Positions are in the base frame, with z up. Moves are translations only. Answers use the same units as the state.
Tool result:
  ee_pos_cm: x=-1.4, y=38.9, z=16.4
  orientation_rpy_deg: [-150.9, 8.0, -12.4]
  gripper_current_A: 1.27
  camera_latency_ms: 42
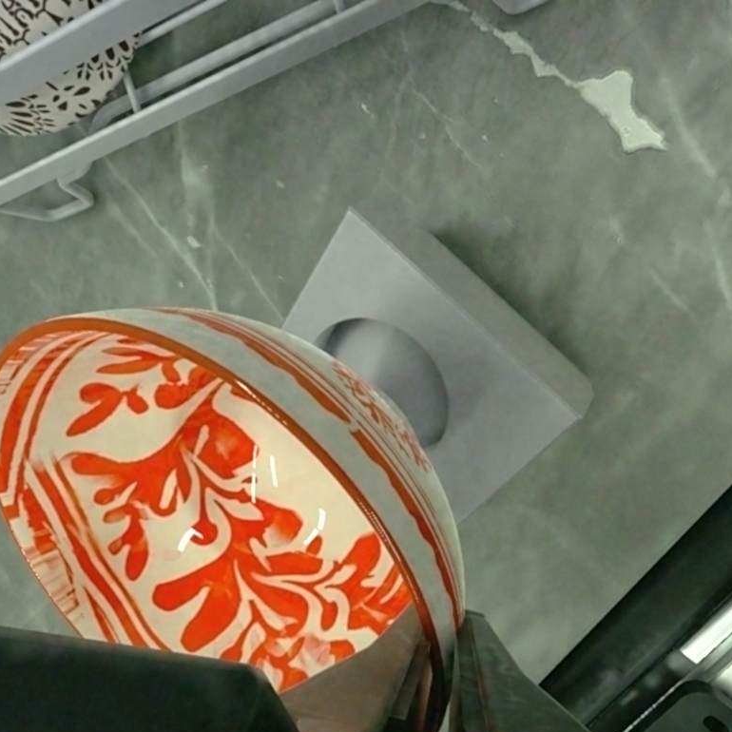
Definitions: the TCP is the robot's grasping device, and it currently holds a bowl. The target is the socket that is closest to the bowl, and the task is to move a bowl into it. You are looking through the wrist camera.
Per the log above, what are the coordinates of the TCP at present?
x=-1.4, y=38.9, z=16.4
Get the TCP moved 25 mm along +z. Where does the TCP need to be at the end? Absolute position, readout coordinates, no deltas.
x=-1.4, y=38.9, z=18.9
